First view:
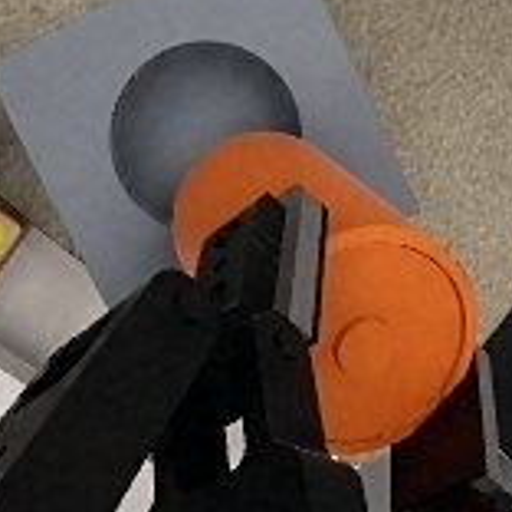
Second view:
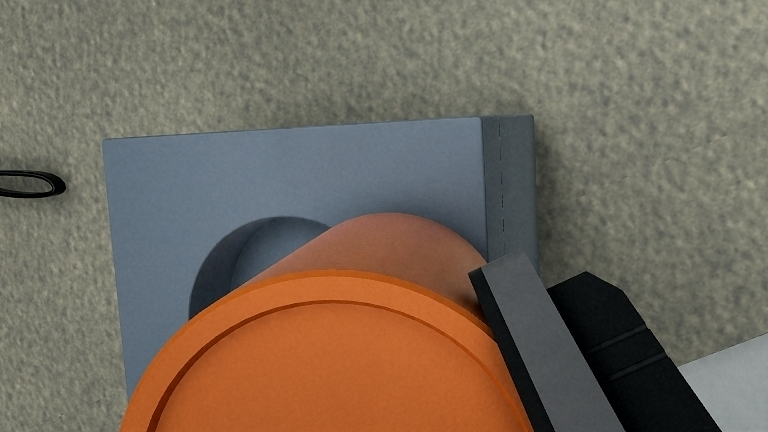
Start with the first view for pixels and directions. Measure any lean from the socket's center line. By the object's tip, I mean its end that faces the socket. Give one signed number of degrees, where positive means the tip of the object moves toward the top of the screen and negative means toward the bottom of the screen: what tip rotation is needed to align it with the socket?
-11
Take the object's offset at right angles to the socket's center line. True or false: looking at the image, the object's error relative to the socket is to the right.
True
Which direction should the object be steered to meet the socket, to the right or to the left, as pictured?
It should be steered to the left.
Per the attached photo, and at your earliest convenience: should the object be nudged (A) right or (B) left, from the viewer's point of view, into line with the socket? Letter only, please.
B
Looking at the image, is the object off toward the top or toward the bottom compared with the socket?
It's off toward the bottom of the image.
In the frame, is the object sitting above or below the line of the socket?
Below
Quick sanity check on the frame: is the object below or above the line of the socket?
Below
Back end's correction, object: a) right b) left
b
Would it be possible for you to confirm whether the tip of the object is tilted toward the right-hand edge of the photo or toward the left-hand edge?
It is tilted toward the left-hand edge.
